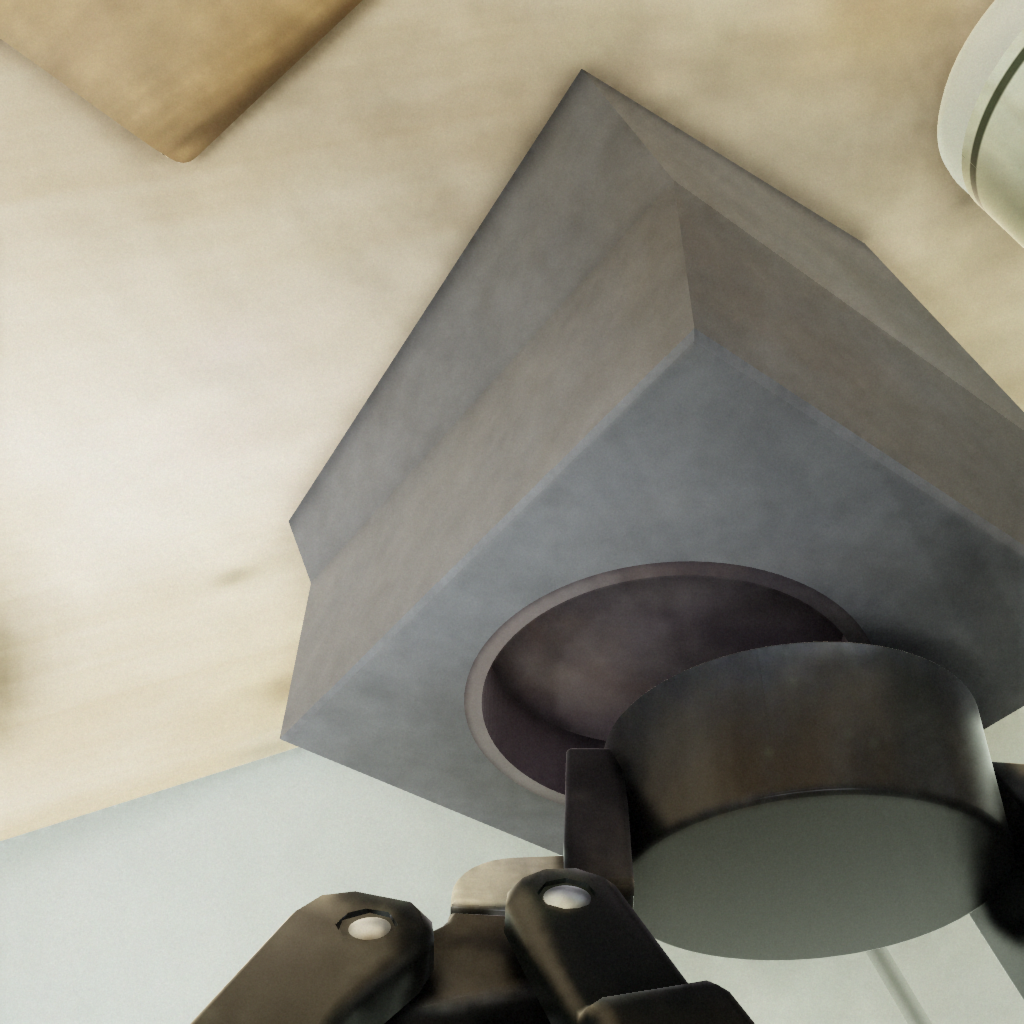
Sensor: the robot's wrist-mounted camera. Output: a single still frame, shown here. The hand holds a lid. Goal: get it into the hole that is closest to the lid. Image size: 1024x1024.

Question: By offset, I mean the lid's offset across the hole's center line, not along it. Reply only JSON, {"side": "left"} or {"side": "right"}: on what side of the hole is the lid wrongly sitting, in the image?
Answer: {"side": "right"}
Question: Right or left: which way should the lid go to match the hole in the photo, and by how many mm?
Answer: Left, 15.1 mm
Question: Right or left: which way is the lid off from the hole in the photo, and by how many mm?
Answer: Right, 15.1 mm
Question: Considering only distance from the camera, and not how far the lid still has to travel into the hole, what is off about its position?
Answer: It is too far from the camera
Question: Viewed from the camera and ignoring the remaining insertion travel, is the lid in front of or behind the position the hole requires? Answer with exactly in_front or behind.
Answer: behind
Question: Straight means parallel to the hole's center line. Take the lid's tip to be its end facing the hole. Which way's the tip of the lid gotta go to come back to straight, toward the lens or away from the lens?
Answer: Away
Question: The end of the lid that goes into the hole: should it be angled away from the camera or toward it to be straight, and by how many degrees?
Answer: Away from the camera, 5.1°
